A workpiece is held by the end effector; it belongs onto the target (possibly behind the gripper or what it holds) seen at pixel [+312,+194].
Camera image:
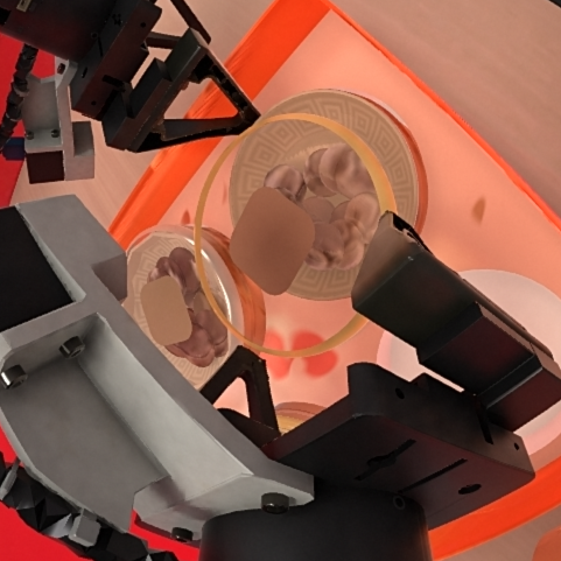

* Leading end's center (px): [292, 235]
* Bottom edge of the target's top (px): [318, 301]
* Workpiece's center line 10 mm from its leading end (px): [279, 234]
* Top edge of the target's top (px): [307, 90]
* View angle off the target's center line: 28°
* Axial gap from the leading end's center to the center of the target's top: 16 mm
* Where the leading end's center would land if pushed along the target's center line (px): [307, 233]
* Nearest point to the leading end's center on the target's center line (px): [297, 193]
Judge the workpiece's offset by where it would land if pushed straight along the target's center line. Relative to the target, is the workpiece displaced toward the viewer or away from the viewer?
Away from the viewer
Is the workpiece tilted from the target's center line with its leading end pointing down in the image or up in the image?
Down
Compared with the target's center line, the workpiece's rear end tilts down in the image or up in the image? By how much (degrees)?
6° up
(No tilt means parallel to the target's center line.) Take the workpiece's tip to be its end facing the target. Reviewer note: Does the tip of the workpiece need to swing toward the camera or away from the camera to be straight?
The tip needs to swing 5° away from the camera.
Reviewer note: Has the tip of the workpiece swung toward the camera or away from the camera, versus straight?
The tip has swung 5° toward the camera.
